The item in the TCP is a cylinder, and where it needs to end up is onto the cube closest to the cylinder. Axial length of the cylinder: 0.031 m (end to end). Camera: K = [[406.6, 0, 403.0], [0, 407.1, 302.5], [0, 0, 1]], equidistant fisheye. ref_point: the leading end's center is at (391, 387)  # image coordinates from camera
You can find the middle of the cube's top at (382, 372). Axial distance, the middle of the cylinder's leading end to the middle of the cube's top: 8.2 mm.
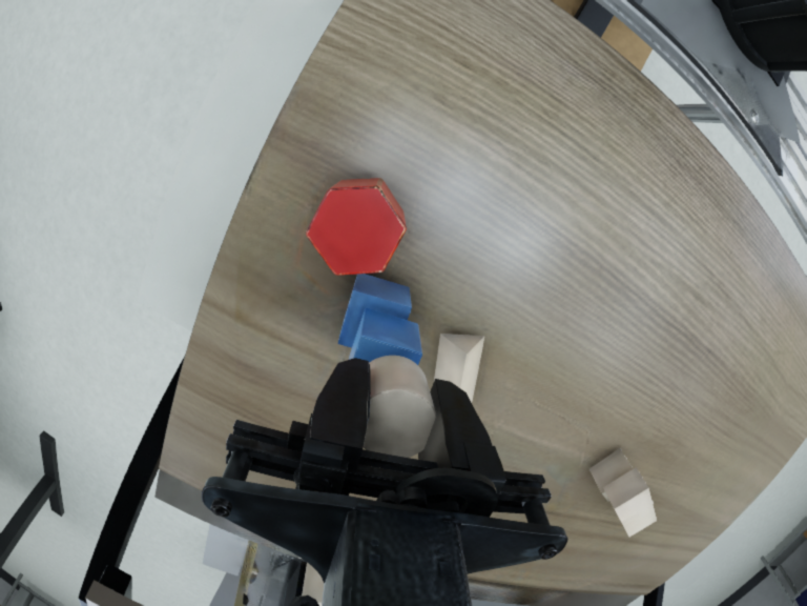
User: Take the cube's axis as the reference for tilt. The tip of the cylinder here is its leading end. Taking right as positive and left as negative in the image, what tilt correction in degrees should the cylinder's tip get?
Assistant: 3°

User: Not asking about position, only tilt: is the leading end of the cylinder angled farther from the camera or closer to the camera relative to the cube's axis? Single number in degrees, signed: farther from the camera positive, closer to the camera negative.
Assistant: 7

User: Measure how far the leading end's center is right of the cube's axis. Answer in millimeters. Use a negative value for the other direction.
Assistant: 4.1

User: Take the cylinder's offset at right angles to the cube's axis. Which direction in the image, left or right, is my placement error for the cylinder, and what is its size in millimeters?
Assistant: Right, 4.1 mm

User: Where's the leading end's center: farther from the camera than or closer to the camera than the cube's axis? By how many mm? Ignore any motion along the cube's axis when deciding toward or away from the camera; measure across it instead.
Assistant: farther, 1.8 mm

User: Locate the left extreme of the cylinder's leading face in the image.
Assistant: (356, 387)

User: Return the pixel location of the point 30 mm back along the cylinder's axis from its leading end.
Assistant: (395, 426)

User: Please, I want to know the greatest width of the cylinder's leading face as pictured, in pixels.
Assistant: 71 px

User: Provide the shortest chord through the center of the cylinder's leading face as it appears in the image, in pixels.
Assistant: 62 px

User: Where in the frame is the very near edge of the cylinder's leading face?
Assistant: (392, 354)

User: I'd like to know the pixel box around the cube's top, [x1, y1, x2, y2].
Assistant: [342, 334, 423, 406]

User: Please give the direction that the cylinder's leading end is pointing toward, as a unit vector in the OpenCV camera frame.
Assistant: [-0.08, -0.26, 0.96]

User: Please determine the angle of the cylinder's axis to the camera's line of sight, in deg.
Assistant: 27 degrees

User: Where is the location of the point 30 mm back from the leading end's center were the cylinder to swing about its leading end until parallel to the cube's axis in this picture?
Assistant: (391, 434)

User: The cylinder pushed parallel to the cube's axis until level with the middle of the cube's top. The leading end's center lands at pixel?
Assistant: (391, 376)

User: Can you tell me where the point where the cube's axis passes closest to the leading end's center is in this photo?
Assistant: (381, 383)
